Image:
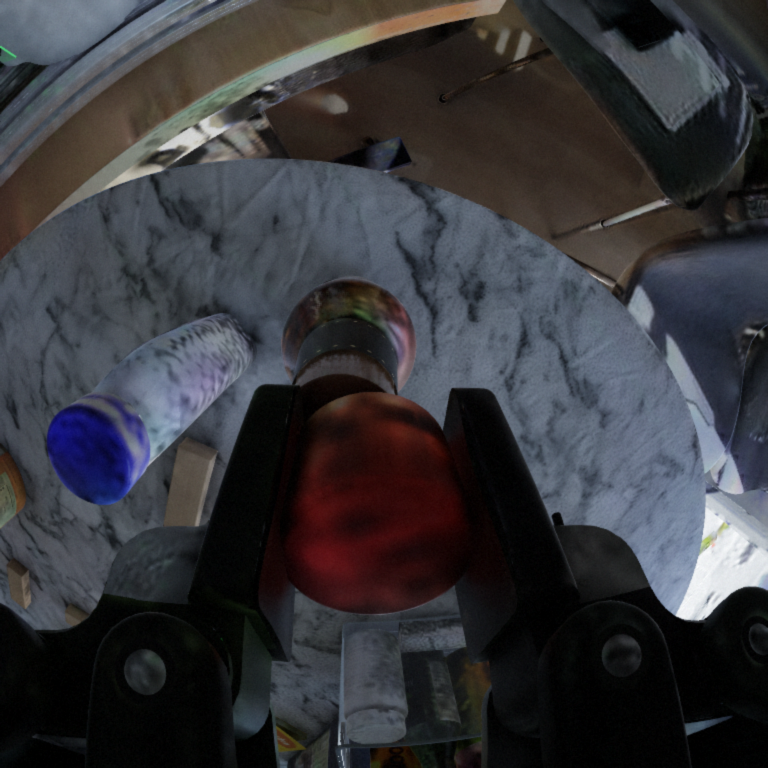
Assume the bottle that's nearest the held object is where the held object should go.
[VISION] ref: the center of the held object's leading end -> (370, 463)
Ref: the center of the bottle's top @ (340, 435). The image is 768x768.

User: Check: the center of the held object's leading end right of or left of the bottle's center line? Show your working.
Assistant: Leading end at (370, 463), bottle at (340, 435)
Gap along the axis ≈ 3.1 mm
Pushed straight on, it lands at (370, 455)
Its miss has a component of 29.0 px right
Scale that way ≈ 5.95 px/mm
Offset = 29.0 / 5.95 = 4.9 mm
Final answer: right

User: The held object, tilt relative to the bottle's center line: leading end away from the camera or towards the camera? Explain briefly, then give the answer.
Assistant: If it were straight, the held object would be seen about 28° from end-on
It's seen about 34° from end-on
Its rear end leans 34 - 28 = 6° away from the camera, so its leading end points towards the camera
Final answer: towards

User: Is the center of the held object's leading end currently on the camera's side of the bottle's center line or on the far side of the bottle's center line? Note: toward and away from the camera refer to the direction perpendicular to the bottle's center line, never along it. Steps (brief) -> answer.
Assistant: Leading end at (370, 463), bottle at (340, 435)
Gap along the axis ≈ 3.1 mm
Pushed straight on, it lands at (370, 455)
Its miss has a component of 19.6 px away from the camera
Scale that way ≈ 5.37 px/mm
Offset = 19.6 / 5.37 = 3.6 mm
Final answer: far side

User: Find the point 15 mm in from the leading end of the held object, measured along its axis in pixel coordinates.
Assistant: (376, 526)

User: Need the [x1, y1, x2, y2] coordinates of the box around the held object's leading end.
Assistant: [292, 391, 447, 522]

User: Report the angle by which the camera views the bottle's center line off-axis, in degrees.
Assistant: 24
